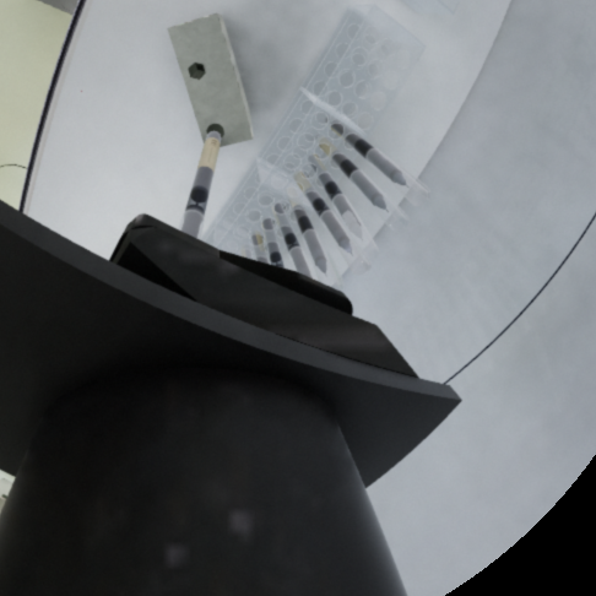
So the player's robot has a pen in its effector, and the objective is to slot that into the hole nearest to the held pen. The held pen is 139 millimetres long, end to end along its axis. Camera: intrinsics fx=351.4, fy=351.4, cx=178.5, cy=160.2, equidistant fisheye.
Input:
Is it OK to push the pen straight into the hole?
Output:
Not yet. Swing the pen's rear end 11° closer to the camera, pivoting on its leading end. Shift the pen 0.23 cm closer to the camera. Then slide it straight in.

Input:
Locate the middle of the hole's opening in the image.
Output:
(215, 131)

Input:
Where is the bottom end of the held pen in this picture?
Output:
(214, 136)

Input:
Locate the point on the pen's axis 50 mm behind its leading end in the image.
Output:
(203, 180)

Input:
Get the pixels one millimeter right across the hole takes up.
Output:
1.5

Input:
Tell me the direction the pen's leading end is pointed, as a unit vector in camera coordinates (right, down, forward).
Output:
[0.20, -0.54, 0.82]

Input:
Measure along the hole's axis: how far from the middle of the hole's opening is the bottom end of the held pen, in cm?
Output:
Unclear from this far: probably 0.00 to 1.60 cm. A closer look would help.

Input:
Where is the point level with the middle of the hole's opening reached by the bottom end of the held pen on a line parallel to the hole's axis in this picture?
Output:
(214, 135)

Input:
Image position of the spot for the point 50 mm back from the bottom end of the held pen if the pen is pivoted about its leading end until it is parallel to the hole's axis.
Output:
(207, 165)
